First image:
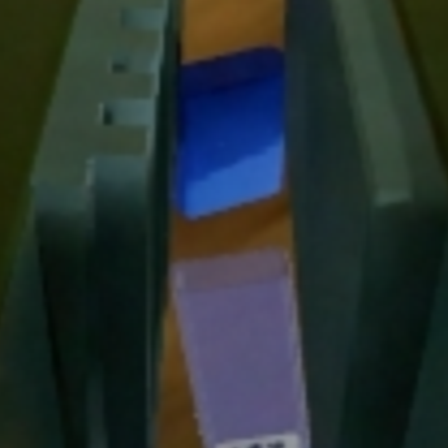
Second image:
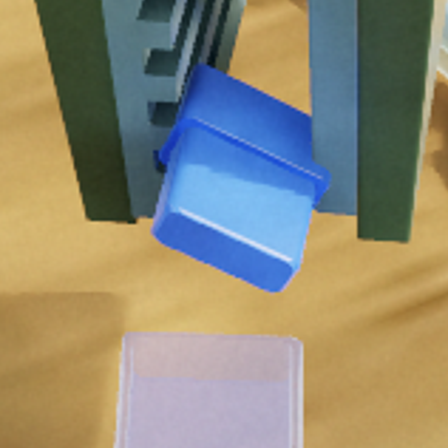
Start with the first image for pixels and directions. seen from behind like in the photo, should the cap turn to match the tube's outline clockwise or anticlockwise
clockwise

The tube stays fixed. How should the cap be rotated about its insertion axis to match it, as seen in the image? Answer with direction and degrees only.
clockwise 23 degrees

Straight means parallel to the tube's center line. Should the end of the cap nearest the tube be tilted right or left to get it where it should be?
right

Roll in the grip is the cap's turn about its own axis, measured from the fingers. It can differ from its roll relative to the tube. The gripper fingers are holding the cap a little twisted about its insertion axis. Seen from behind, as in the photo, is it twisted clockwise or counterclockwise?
Counterclockwise

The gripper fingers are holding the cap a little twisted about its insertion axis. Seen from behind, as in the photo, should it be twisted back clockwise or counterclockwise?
Clockwise
